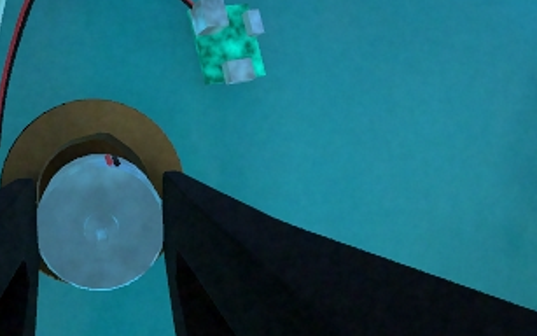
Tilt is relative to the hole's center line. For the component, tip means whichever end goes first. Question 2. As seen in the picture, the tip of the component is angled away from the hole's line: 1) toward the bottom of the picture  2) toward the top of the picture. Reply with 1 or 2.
2

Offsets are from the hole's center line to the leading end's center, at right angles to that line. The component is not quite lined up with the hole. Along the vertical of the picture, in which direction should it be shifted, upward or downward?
Upward

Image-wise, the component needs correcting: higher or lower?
Higher

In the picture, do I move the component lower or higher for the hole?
Move it higher in the picture.

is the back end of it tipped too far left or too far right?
left

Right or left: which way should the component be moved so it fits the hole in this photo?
left
